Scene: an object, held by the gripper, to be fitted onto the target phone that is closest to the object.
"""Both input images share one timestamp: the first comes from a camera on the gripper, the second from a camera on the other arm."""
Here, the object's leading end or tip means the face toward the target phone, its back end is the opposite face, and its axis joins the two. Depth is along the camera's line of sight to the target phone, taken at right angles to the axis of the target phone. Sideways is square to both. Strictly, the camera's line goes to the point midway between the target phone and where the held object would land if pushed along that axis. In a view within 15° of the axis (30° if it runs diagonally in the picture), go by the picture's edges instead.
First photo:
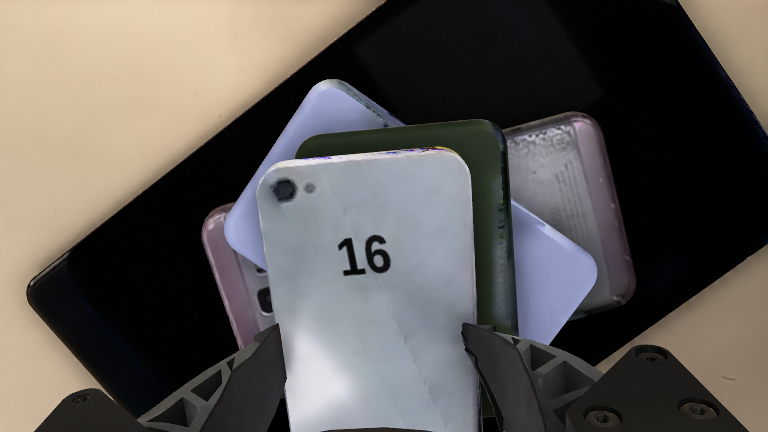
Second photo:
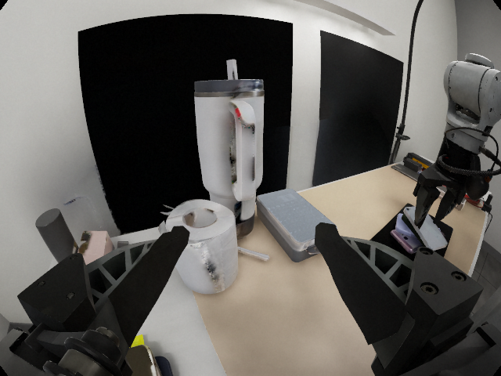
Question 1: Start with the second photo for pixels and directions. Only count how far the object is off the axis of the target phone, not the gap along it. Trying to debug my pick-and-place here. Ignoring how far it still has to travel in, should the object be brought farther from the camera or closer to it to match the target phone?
Farther
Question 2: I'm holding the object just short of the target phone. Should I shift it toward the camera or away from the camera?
I should shift it away from the camera.
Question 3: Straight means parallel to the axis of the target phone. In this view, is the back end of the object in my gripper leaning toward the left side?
No
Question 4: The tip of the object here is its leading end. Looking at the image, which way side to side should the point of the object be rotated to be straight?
Right
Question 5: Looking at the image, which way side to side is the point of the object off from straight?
Left
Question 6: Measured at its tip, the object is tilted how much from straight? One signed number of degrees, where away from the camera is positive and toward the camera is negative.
+5°
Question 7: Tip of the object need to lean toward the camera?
Yes
